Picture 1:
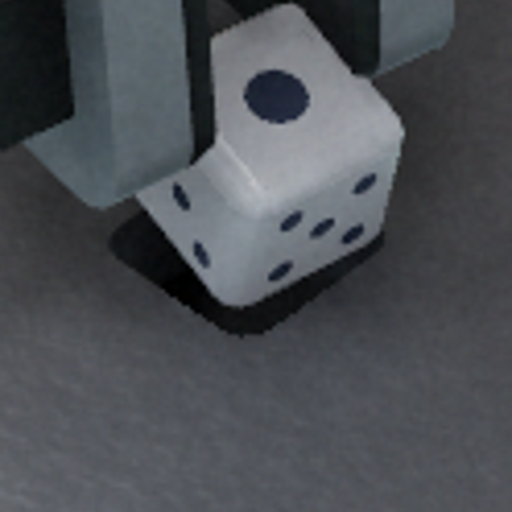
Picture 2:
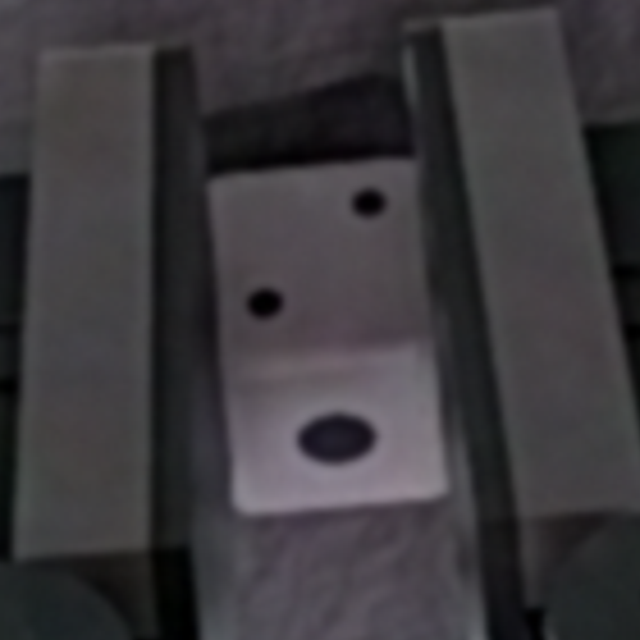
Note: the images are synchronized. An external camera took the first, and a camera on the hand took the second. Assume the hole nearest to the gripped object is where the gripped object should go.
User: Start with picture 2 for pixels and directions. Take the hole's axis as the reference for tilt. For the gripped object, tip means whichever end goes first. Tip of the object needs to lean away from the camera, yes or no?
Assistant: Yes
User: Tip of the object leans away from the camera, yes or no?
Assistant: No
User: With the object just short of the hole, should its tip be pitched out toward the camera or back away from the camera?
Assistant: Back away from the camera
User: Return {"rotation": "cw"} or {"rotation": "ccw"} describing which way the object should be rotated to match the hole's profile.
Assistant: {"rotation": "ccw"}
